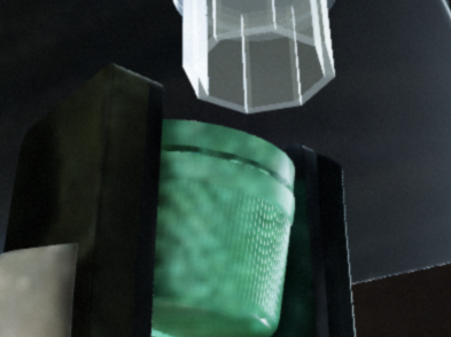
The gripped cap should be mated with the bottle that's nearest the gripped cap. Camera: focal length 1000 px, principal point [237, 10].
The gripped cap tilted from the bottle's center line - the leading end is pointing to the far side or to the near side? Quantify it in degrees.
10° to the near side
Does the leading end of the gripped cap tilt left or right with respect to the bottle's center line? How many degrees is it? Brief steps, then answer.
Leading end at [199, 158]
20 mm back along its center line: [174, 313]
If it were straight, that would be at [200, 306]
The difference has a component of 27.8 px left
At about 8.43 px/mm, that's 27.8 / 8.43 = 3.3 mm
Its back end leans asin(3.3 / 20) = 9° that way, so its leading end points right
Answer: 9° right
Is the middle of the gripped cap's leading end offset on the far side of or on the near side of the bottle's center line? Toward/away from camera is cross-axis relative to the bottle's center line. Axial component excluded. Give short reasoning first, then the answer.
Leading end at [199, 158], bottle at [259, 71]
Gap along the axis ≈ 11.6 mm
Pushed straight on, it lands at [198, 84]
Its miss has a component of 10.8 px to the far side
Scale that way ≈ 4.23 px/mm
Offset = 10.8 / 4.23 = 2.6 mm
Answer: far side
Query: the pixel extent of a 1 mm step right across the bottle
7.4
